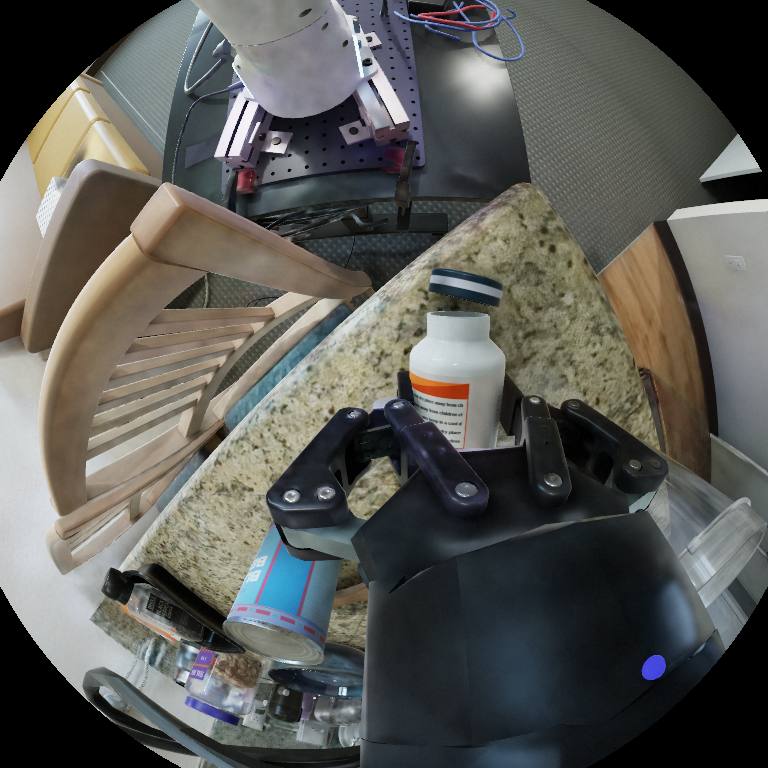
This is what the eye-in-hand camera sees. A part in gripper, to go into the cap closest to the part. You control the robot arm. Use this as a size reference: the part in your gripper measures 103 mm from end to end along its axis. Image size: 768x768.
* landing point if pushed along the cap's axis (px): (461, 298)

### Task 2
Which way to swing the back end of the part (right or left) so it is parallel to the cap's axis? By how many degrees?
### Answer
left, 11.4°

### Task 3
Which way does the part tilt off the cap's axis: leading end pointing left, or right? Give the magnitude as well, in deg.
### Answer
left, 11.4°
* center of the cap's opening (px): (463, 299)

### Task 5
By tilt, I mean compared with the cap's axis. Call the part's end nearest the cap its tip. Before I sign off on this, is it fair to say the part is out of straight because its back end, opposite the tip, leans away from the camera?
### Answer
Yes

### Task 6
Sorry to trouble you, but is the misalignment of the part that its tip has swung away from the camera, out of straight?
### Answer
No
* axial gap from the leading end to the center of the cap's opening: 0.8 cm
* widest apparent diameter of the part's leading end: 63 px
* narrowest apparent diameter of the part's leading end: 6 px
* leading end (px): (458, 314)
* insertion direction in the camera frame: [0.18, -0.93, -0.31]
